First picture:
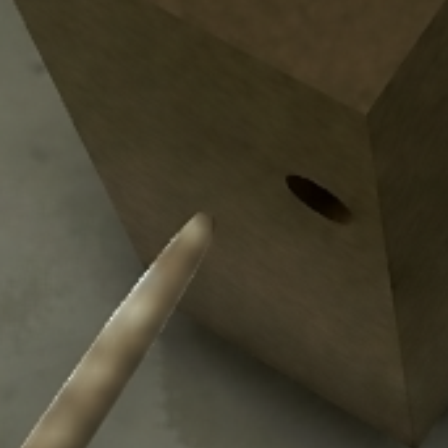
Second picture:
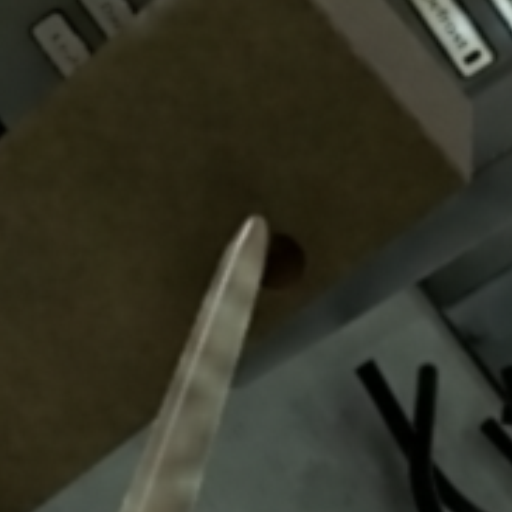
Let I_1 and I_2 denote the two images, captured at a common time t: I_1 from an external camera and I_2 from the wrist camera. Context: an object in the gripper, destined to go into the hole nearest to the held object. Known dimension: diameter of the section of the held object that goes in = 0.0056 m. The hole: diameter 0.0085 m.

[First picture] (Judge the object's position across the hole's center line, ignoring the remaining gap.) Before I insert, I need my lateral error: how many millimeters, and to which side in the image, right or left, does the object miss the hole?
8 mm, left
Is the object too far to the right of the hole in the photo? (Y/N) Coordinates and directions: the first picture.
N
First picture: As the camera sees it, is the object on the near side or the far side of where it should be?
the near side
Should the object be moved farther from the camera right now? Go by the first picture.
Yes
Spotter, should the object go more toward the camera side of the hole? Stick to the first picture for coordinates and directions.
No
